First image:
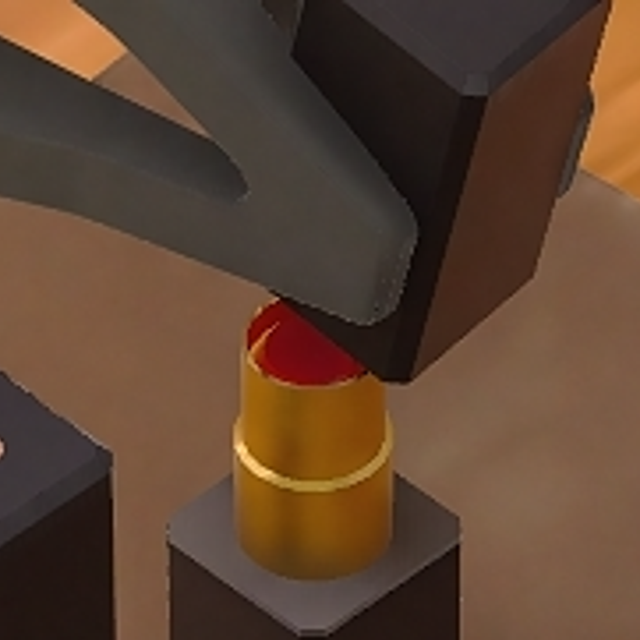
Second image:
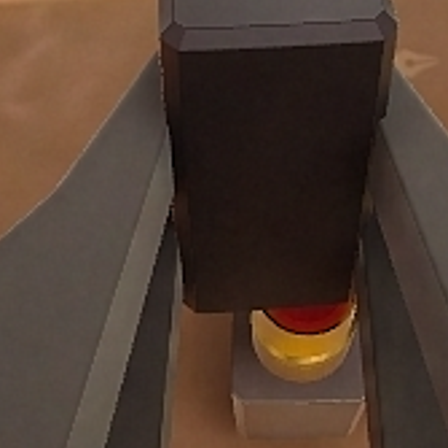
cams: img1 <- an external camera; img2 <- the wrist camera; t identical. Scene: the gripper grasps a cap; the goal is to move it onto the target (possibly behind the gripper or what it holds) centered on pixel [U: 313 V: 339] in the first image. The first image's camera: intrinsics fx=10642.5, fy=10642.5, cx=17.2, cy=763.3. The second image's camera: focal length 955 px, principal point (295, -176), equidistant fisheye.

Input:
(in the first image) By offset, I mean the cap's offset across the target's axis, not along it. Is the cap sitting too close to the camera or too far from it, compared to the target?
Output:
Too far

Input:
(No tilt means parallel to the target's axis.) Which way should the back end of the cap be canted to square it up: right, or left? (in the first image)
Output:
It should be canted left.

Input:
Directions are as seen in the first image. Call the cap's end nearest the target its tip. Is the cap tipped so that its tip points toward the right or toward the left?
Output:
Its tip points toward the left.

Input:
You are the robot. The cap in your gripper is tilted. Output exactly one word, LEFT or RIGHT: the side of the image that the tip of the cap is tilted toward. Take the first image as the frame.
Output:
LEFT

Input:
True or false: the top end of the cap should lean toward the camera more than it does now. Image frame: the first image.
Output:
False

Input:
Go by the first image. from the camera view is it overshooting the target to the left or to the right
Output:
to the right

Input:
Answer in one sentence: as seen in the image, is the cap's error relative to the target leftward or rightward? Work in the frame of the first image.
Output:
Its error is rightward.

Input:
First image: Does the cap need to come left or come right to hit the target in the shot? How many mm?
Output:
Left, 6.4 mm

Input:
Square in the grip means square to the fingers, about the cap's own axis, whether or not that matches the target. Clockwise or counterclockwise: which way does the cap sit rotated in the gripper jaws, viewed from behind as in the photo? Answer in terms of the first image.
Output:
Counterclockwise
